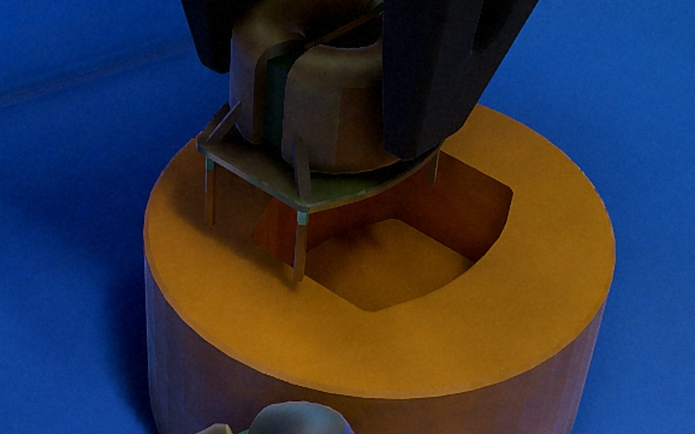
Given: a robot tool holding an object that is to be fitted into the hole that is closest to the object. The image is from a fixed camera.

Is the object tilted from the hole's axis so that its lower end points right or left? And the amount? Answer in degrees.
left, 1°

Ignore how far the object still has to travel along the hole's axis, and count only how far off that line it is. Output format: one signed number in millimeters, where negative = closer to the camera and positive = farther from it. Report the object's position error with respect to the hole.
-0.9

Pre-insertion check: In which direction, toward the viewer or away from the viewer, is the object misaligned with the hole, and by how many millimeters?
Toward the viewer, 0.9 mm

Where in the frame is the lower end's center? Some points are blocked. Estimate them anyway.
(325, 201)

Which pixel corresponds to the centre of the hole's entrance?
(388, 213)

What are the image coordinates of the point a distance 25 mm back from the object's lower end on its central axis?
(338, 49)

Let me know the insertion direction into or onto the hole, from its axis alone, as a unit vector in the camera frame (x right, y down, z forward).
[-0.16, 0.83, 0.54]

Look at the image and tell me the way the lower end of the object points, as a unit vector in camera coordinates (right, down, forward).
[-0.17, 0.84, 0.52]

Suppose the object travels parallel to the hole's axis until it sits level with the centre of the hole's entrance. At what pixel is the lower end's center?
(324, 212)
